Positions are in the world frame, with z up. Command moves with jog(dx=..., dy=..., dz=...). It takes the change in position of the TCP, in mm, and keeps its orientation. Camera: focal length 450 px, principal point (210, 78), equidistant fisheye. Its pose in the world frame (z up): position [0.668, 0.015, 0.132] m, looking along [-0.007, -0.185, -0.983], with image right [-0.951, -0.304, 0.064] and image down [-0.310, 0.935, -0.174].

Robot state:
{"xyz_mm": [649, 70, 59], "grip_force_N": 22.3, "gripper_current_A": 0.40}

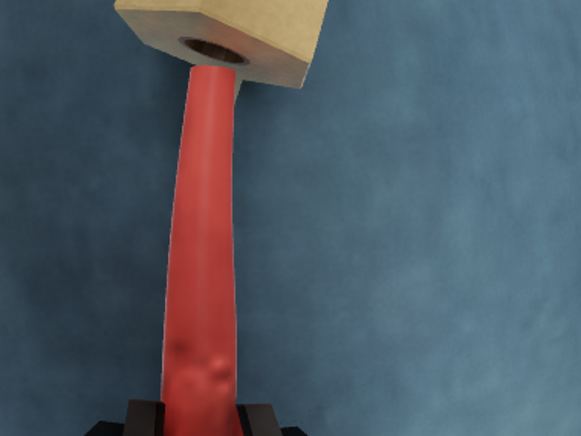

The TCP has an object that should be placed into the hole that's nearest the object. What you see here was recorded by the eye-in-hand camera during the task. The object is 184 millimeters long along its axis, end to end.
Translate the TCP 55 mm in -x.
jog(dx=-55, dy=0, dz=0)

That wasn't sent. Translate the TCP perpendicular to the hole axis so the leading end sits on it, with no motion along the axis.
jog(dx=1, dy=0, dz=0)
